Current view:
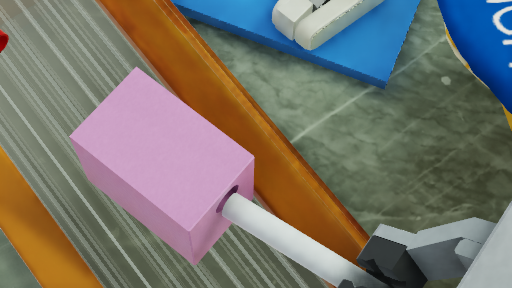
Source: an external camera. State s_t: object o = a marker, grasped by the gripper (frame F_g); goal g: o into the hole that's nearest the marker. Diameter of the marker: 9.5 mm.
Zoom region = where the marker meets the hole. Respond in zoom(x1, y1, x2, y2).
zoom(190, 160, 310, 280)
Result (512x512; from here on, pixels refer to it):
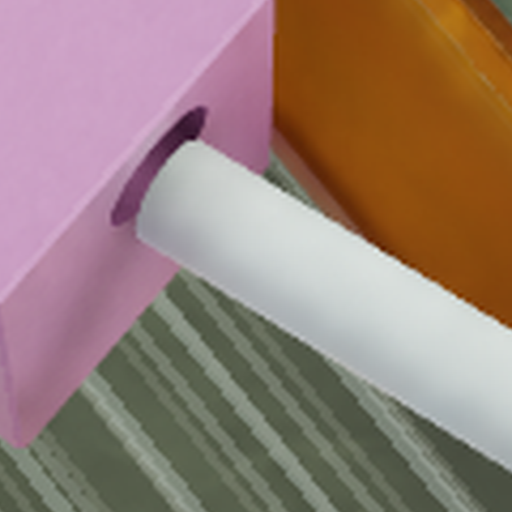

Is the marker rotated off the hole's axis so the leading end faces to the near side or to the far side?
far side

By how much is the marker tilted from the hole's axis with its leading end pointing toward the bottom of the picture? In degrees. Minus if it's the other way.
6
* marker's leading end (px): (170, 190)
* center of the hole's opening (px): (159, 165)
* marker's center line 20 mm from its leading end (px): (368, 312)
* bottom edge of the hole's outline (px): (111, 226)
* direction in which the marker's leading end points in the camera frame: [-0.81, -0.48, 0.33]
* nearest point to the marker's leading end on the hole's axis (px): (175, 178)
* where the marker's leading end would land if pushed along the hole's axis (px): (154, 177)
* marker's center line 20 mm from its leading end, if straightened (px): (359, 337)
